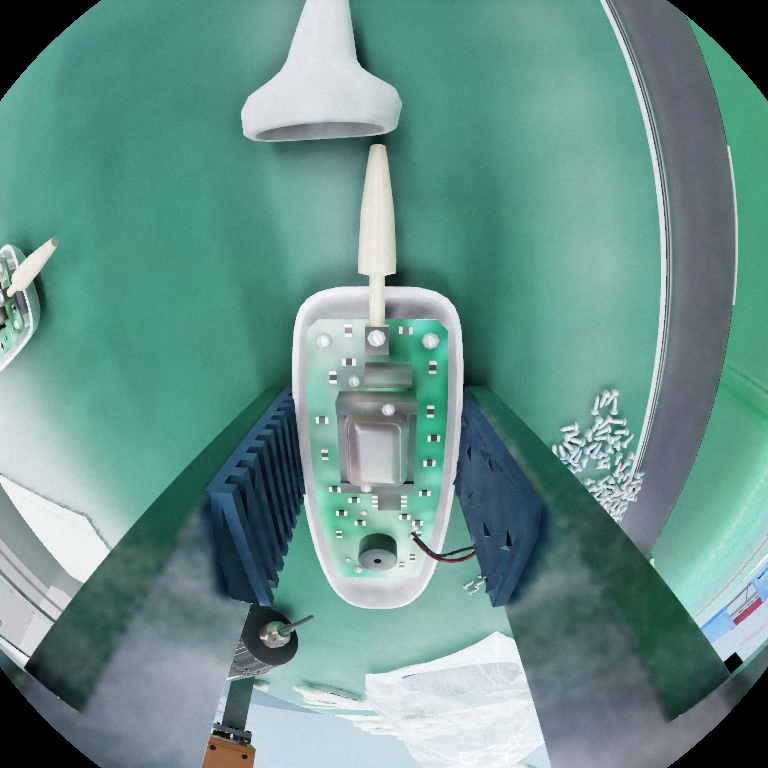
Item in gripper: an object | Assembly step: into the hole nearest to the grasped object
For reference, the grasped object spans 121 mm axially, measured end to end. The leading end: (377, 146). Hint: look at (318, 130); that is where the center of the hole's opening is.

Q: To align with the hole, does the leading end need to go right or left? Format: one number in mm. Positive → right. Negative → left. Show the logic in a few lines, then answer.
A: Leading end at (377, 146), hole at (318, 130)
Gap along the axis ≈ 1.6 mm
Pushed straight in, it lands at (378, 139)
Its miss has a component of 60.2 px right
Scale that way ≈ 5.76 px/mm
Offset = 60.2 / 5.76 = 10.5 mm
=> -10.5
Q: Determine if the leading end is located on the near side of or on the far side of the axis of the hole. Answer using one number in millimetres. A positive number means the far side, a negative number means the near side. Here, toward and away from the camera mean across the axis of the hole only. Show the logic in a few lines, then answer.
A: Leading end at (377, 146), hole at (318, 130)
Gap along the axis ≈ 1.6 mm
Pushed straight in, it lands at (378, 139)
Its miss has a component of 8.3 px to the far side
Scale that way ≈ 1.49 px/mm
Offset = 8.3 / 1.49 = 5.6 mm
=> 5.6
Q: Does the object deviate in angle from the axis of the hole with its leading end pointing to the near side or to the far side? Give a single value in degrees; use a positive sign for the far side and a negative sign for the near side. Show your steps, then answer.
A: Leading end at (377, 146)
50 mm back along its center line: (377, 406)
If it were straight, that would be at (373, 390)
The difference has a component of 19.5 px to the near side
At about 2.4 px/mm, that's 19.5 / 2.4 = 8.1 mm
Its back end leans asin(8.1 / 50) = 9° that way, so its leading end points to the far side
=> 9
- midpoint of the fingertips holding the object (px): (377, 435)
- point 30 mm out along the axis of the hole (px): (318, 298)
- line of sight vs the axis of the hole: 73°
